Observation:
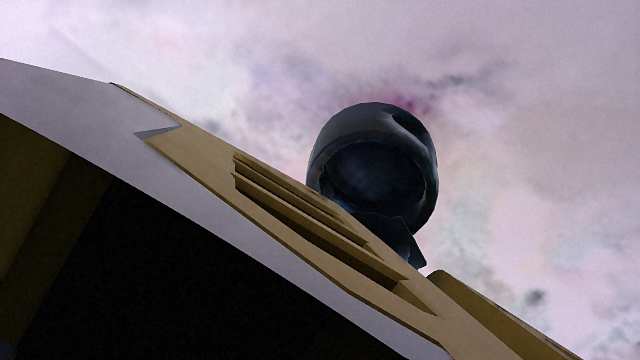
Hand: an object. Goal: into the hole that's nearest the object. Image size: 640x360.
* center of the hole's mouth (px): (370, 193)
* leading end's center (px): (366, 253)
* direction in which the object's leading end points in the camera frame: [0.16, -0.54, 0.82]
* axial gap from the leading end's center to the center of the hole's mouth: 1 mm
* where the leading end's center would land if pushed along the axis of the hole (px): (366, 247)
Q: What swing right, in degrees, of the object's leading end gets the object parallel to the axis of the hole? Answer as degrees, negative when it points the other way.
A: -3.2
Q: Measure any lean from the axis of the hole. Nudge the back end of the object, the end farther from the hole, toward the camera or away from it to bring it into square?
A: Toward the camera
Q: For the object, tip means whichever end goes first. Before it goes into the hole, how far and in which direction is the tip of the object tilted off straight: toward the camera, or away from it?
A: 6.0° toward the camera
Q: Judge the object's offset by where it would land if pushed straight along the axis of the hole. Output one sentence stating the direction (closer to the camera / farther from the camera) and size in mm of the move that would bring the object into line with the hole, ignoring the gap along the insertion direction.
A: Move it 8 mm closer to the camera.
